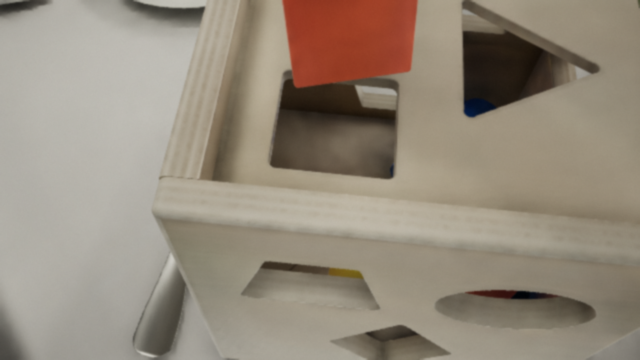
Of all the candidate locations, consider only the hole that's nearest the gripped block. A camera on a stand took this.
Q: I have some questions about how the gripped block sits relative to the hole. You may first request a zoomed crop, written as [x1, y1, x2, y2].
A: [190, 0, 450, 260]
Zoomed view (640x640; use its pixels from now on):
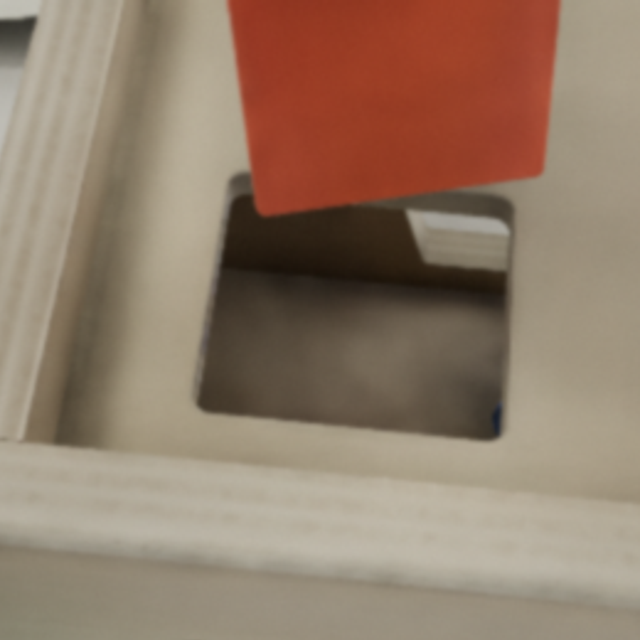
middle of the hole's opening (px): [360, 299]
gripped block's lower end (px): [380, 102]
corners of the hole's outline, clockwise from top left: [230, 170], [515, 198], [505, 442], [190, 411]
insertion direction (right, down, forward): [-0.03, 0.50, 0.86]
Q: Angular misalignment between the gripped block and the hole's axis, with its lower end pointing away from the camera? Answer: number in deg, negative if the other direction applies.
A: -4
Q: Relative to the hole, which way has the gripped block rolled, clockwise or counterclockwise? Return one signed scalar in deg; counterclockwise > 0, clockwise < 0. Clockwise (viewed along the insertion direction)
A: 14
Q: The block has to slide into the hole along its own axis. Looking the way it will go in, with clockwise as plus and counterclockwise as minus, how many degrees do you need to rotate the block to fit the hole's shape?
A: +14°
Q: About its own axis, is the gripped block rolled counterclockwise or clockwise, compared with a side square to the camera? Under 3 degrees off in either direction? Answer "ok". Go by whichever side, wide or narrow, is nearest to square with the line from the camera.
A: counterclockwise
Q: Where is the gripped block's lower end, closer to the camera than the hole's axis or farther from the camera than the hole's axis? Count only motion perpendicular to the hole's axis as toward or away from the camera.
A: farther
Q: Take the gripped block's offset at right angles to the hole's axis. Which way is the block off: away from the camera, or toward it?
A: away
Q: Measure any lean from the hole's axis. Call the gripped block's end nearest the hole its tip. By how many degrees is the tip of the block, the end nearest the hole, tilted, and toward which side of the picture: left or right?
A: 5° to the right
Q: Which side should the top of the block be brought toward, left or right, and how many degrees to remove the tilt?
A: Right, 5°
